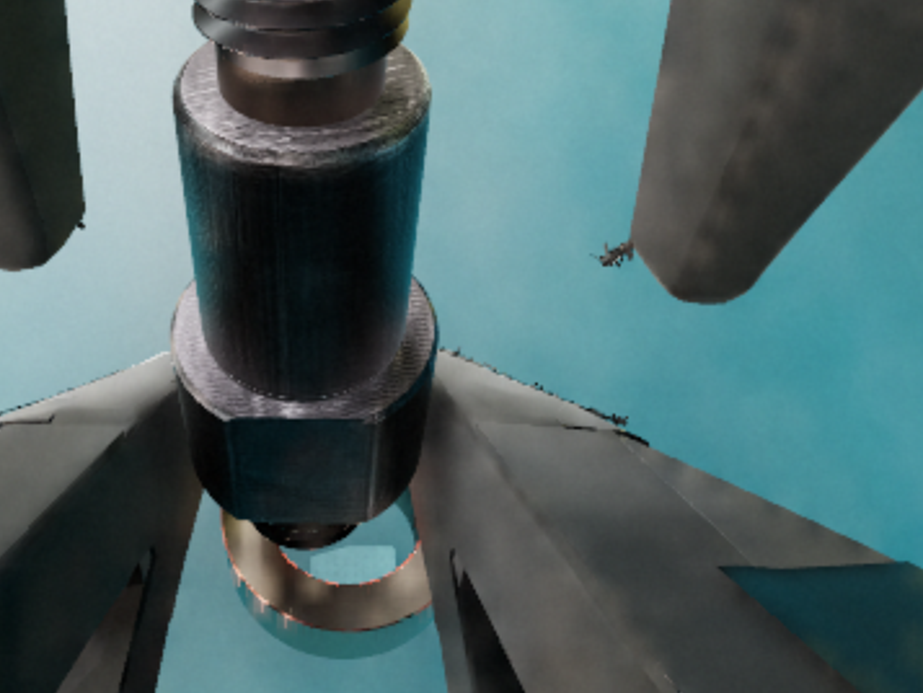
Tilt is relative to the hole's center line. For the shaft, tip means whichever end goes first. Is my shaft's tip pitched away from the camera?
No.

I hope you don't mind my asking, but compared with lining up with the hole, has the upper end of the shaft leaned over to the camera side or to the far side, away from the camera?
Far side

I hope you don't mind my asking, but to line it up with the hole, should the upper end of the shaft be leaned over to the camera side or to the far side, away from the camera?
Camera side

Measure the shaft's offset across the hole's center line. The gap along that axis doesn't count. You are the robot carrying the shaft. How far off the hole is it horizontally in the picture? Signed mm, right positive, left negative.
-4.2 mm

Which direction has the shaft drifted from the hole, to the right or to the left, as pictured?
It has drifted to the left.
